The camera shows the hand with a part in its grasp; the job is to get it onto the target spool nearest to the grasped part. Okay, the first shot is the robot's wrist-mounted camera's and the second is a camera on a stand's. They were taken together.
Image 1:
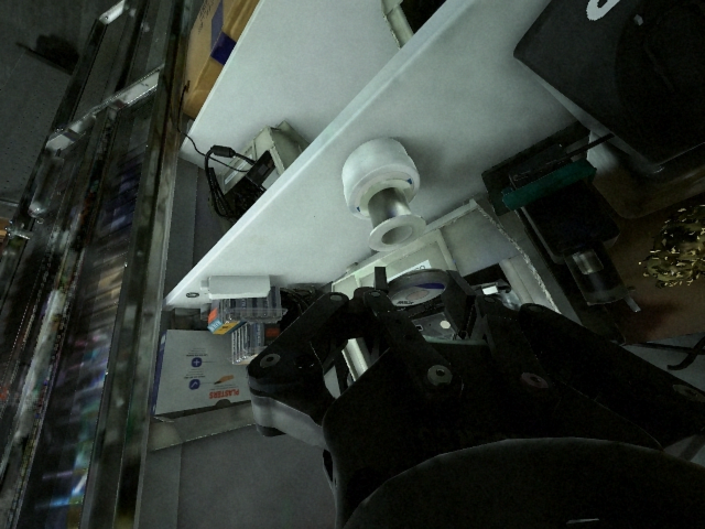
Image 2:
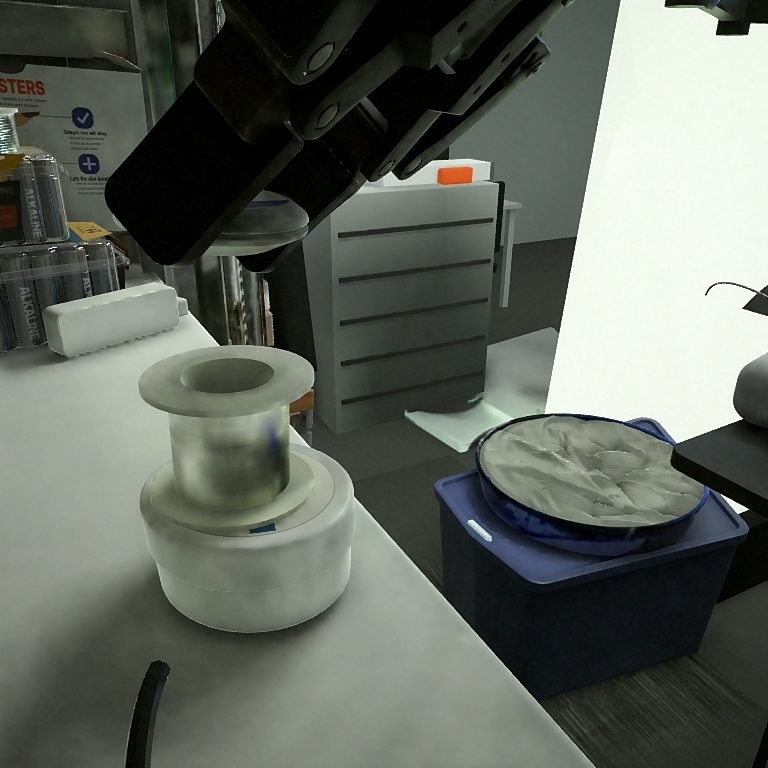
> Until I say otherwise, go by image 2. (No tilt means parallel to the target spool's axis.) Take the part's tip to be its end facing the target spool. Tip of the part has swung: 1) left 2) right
1
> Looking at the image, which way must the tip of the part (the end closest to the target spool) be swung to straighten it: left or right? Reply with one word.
right
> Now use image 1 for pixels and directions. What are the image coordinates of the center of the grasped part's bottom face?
(412, 279)
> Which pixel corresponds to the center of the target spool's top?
(397, 235)
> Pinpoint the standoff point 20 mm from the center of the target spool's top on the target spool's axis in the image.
(405, 260)
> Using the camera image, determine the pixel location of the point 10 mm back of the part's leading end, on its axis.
(416, 293)
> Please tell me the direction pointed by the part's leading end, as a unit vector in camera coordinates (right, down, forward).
[-0.18, -0.85, 0.49]
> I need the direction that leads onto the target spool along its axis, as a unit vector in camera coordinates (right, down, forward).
[-0.21, -0.89, 0.41]
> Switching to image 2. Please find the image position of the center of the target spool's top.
(227, 374)
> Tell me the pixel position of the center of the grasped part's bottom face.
(214, 242)
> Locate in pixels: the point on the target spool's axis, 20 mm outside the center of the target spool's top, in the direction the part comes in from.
(220, 298)
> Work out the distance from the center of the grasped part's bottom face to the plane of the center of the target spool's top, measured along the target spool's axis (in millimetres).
33.8 mm
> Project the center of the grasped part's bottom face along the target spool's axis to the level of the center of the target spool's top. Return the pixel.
(226, 374)
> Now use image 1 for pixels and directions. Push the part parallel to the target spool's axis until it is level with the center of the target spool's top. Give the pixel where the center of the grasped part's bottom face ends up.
(397, 235)
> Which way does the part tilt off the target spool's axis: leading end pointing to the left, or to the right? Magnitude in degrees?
0°
